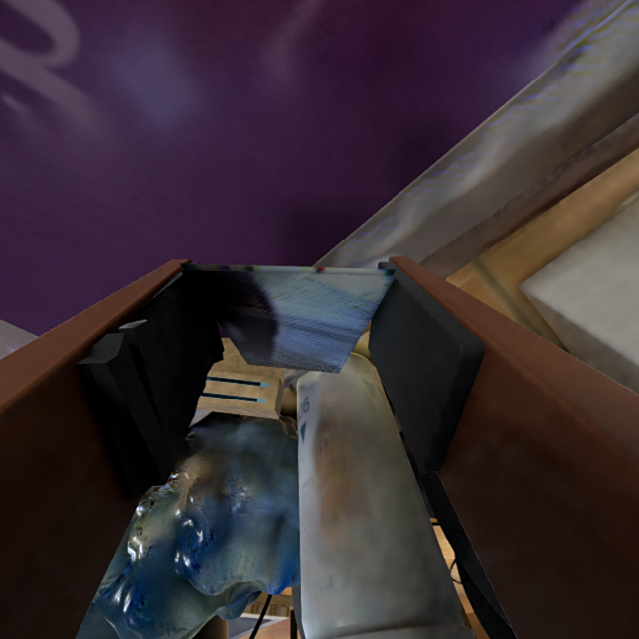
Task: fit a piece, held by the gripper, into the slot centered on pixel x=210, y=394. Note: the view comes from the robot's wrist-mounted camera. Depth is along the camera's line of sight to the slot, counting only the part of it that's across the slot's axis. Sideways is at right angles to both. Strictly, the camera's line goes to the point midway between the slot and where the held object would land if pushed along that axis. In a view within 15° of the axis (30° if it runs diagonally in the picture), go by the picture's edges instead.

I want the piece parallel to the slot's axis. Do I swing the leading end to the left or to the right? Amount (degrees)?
Left, 3°
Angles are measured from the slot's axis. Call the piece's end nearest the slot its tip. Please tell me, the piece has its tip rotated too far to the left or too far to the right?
Too far to the right.
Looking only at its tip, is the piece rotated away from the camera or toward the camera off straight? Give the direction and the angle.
Away from the camera, 5°
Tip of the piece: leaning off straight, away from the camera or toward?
Away
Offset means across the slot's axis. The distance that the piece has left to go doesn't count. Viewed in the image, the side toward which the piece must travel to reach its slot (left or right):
Left
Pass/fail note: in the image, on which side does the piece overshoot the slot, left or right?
Right
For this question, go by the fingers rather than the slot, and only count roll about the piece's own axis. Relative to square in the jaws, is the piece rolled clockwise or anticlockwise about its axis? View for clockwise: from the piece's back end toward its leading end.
Clockwise
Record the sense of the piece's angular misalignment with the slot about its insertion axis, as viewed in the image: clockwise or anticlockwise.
anticlockwise
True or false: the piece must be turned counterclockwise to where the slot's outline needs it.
False
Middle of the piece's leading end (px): [293, 368]
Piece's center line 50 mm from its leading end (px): [292, 334]
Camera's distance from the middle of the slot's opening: 13.7 cm
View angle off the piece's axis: 12°
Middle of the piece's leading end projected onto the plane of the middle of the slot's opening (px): [294, 370]
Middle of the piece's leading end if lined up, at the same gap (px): [208, 393]
